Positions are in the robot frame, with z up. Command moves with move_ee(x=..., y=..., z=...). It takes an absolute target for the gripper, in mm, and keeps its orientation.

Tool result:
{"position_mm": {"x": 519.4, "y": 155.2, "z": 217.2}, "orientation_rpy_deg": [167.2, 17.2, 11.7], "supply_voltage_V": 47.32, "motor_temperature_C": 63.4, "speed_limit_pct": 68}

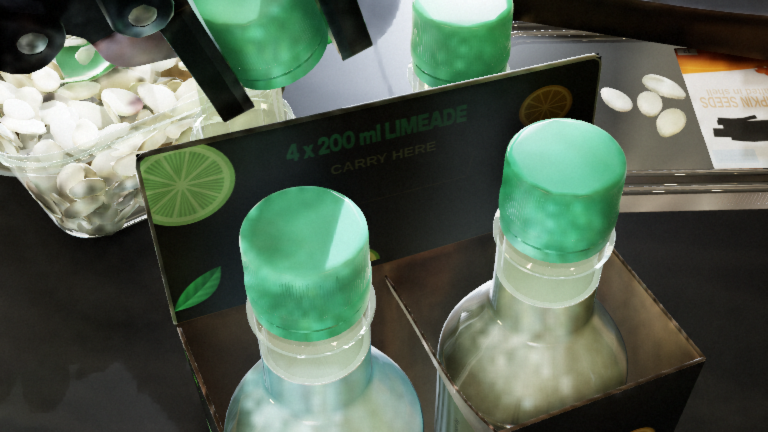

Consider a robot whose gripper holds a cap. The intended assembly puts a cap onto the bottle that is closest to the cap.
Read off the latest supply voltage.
47.32 V
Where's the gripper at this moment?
{"x": 519.4, "y": 155.2, "z": 217.2}
